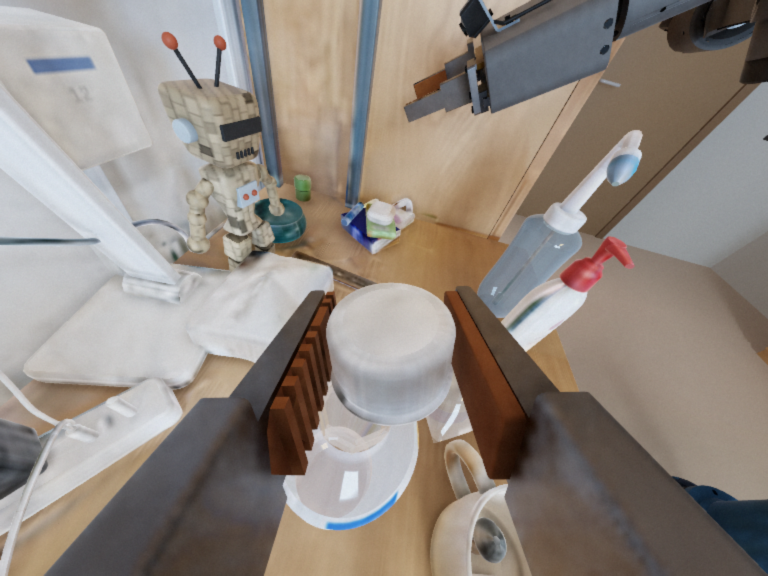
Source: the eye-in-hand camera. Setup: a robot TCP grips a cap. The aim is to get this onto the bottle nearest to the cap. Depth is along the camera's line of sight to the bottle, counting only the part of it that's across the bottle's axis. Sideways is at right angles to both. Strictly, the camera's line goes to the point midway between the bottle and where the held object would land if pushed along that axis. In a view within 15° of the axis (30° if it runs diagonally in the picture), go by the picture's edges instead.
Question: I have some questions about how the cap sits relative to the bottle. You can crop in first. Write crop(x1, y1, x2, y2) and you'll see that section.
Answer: crop(300, 270, 510, 480)
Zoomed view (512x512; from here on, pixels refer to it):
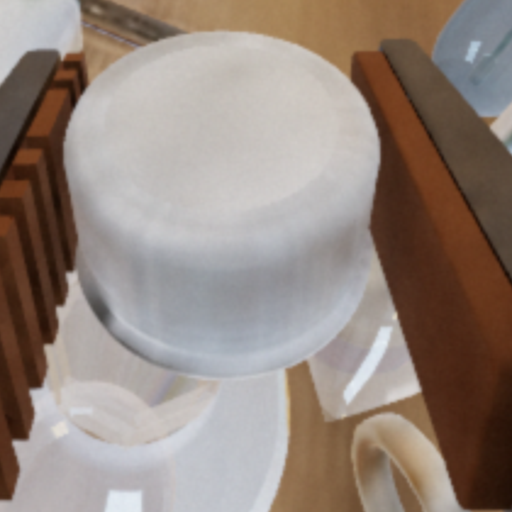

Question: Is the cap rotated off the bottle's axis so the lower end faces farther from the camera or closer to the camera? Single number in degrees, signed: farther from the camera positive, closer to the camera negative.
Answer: -5

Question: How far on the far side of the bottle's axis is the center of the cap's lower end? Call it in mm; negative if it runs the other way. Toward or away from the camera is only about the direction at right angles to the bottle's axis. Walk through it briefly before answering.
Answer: Lower end at (221, 232), bottle at (144, 311)
Gap along the axis ≈ 18.0 mm
Pushed straight on, it lands at (191, 294)
Its miss has a component of 35.5 px farther from the camera
Scale that way ≈ 8.12 px/mm
Offset = 35.5 / 8.12 = 4.4 mm
Answer: 4.4
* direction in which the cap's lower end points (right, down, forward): [0.02, 0.80, 0.61]
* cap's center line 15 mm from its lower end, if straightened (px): (257, 156)
